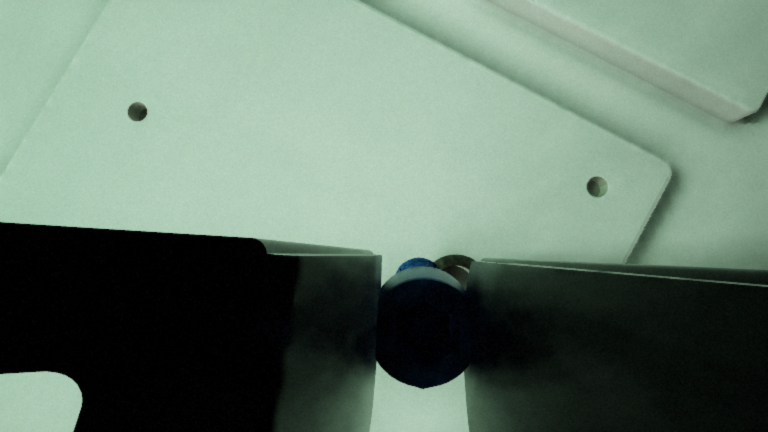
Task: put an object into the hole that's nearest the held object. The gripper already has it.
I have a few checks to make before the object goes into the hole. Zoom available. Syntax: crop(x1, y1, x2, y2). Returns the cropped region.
crop(310, 190, 520, 400)
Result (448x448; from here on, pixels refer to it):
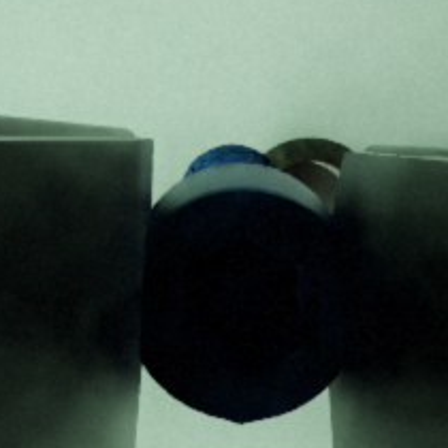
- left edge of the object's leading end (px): (178, 195)

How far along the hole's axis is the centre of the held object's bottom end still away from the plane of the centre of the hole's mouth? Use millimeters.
Can't tell exactly from nearly end-on: roughly 6 to 17 mm. A look from the side would settle it.
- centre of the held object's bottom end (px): (232, 195)
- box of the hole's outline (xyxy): [258, 161, 363, 265]

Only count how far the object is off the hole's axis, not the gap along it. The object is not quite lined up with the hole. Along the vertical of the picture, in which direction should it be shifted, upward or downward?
Downward

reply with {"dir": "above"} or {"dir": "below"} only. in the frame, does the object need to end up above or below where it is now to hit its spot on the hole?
{"dir": "below"}
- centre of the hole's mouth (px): (311, 213)

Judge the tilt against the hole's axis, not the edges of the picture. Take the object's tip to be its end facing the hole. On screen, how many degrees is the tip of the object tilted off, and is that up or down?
10°, up
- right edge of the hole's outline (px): (364, 213)
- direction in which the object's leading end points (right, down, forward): [0.05, -0.08, 1.00]
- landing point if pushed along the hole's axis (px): (230, 192)
